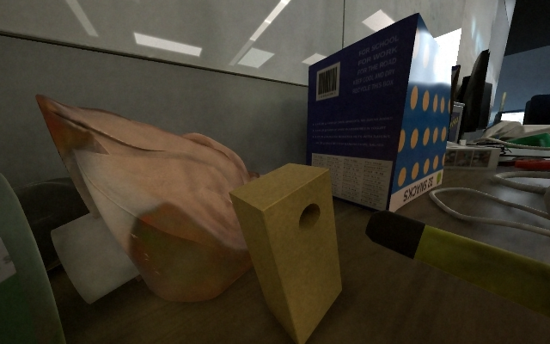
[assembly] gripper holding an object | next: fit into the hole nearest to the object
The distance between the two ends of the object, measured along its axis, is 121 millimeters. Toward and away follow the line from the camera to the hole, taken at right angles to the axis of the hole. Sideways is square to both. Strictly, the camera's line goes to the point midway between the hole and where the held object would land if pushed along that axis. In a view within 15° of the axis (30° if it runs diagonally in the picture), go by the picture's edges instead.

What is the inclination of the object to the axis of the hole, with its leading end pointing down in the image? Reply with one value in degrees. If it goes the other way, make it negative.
-4
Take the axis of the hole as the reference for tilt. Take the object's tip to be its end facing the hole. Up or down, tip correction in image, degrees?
Down 4°
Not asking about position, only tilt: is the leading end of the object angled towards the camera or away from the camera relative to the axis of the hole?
towards
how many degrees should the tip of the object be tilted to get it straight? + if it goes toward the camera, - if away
-7°
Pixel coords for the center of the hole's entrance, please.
[309, 217]
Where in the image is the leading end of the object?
[371, 222]
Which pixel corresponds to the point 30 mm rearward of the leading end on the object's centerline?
[510, 280]
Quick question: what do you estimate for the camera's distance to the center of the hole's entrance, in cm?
8.3 cm
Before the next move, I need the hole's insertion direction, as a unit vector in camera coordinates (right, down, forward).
[-0.63, -0.14, 0.77]
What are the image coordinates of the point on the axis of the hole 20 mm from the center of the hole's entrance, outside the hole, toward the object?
[351, 235]
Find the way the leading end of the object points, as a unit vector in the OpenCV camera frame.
[-0.68, -0.24, 0.69]
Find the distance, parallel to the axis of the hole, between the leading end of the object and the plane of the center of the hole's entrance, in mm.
25.3 mm
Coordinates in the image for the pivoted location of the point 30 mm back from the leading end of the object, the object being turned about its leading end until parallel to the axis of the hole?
[517, 273]
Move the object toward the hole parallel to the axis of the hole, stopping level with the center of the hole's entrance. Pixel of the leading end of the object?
[314, 202]
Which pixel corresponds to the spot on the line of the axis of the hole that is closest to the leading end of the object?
[365, 242]
